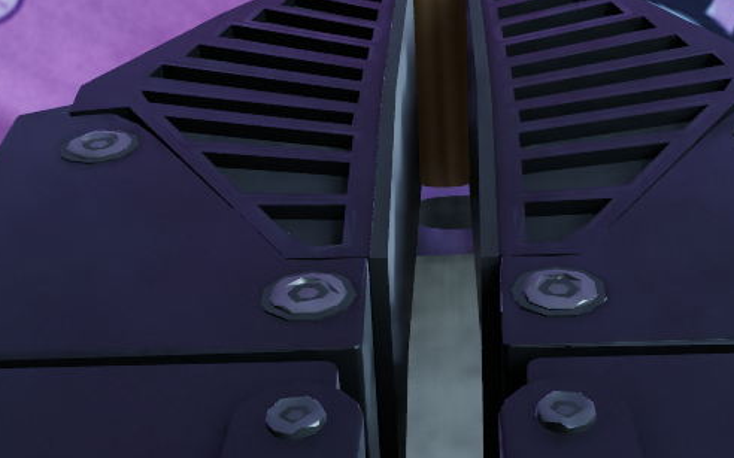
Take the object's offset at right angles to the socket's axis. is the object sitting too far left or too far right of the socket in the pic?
too far left
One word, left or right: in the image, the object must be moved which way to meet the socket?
right
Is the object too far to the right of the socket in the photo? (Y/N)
N
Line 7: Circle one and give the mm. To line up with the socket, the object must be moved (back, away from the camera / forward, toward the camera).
Forward, toward the camera, 1.7 mm
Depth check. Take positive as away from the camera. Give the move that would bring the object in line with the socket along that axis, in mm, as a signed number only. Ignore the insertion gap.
-1.7
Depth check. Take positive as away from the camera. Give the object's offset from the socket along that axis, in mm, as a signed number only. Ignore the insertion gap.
+1.7
